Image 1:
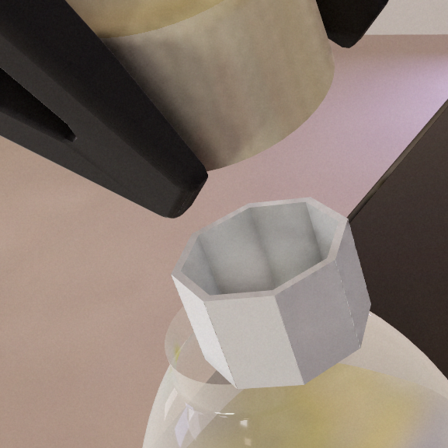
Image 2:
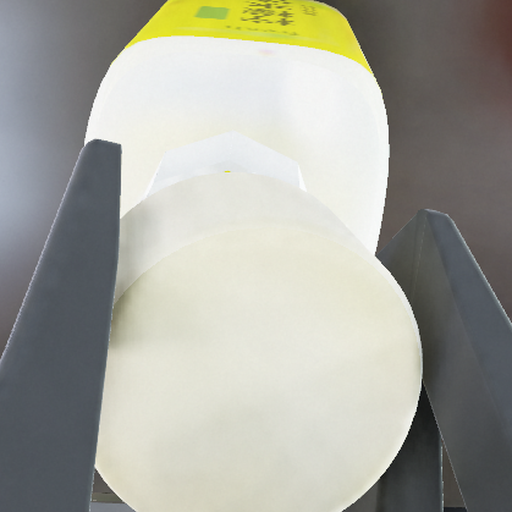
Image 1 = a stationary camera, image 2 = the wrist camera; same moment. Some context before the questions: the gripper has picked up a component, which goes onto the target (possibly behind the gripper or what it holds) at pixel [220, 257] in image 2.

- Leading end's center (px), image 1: (217, 91)
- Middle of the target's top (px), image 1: (261, 245)
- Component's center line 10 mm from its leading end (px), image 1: (190, 30)
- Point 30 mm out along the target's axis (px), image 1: (201, 70)
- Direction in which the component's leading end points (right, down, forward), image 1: [0.22, 0.68, 0.70]
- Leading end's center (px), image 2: (225, 317)
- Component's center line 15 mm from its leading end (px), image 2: (247, 369)
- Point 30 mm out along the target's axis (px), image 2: (208, 350)
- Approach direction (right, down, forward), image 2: [0.05, -0.33, 0.94]
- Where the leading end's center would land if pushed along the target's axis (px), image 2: (233, 236)
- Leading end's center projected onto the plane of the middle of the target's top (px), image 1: (272, 254)

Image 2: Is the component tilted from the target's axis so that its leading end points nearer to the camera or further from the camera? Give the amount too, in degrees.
5° further

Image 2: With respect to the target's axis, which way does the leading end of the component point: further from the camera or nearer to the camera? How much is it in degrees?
5° further

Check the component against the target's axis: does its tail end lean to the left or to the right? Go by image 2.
Right

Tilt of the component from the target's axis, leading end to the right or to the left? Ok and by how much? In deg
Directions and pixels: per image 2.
10° left

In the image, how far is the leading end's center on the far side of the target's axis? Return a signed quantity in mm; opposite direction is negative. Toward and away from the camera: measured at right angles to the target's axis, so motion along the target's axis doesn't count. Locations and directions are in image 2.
-3.4

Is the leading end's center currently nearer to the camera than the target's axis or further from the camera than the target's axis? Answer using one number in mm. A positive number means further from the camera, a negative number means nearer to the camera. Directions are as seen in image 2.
-3.4

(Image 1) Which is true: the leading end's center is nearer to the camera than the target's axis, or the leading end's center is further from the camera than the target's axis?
Nearer

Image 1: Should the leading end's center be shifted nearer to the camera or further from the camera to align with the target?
Further
